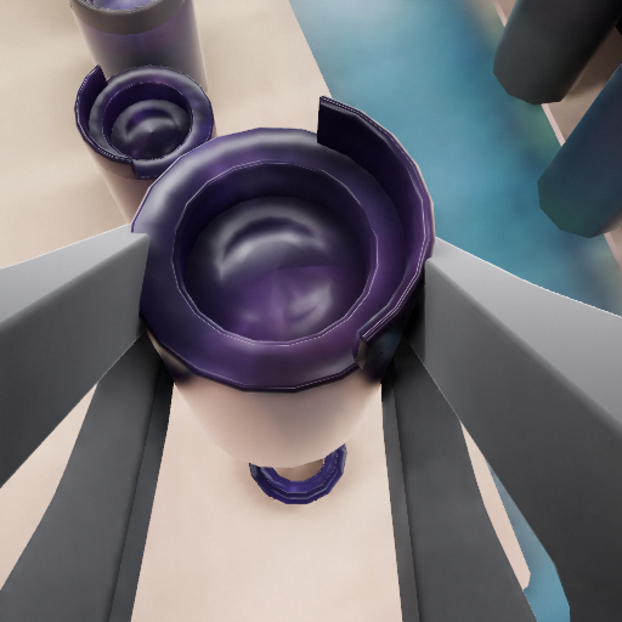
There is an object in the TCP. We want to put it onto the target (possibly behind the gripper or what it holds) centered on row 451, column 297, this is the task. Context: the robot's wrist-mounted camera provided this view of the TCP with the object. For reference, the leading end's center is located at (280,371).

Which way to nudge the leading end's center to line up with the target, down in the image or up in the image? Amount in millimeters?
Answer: Down, 5.4 mm
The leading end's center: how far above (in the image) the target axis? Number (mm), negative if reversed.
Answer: 5.4
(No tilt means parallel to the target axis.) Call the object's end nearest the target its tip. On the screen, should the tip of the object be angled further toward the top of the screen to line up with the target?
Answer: Yes
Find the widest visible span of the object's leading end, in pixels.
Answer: 193 px
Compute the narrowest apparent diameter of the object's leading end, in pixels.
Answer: 184 px
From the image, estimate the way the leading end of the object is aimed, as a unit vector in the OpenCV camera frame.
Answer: [-0.03, 0.37, 0.93]
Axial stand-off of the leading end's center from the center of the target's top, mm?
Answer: Can't tell exactly from nearly end-on: roughly 62 to 80 mm. A look from the side would help.
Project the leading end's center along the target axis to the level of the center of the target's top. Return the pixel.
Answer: (283,428)
